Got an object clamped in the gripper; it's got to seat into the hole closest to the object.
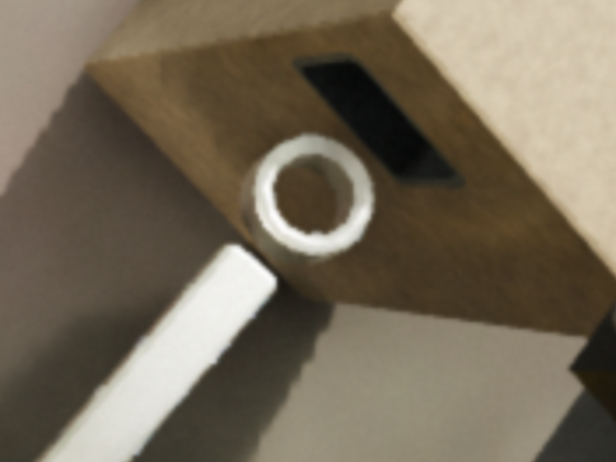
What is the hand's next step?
Roll the object 20° clockwise, as seen from its rear end. Then slide it straight in.
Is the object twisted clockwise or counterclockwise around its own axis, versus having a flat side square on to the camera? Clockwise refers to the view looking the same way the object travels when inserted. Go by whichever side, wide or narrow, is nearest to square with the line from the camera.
clockwise
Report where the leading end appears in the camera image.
(344, 155)
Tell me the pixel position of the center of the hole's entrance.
(377, 122)
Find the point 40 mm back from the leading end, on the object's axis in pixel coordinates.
(133, 401)
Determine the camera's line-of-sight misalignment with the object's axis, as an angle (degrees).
68°
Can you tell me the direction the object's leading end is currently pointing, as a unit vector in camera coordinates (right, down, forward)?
[0.66, -0.73, 0.16]
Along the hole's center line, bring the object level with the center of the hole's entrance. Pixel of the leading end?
(372, 120)
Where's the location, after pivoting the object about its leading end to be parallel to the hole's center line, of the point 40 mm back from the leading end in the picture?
(139, 405)
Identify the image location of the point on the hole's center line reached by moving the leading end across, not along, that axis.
(348, 157)
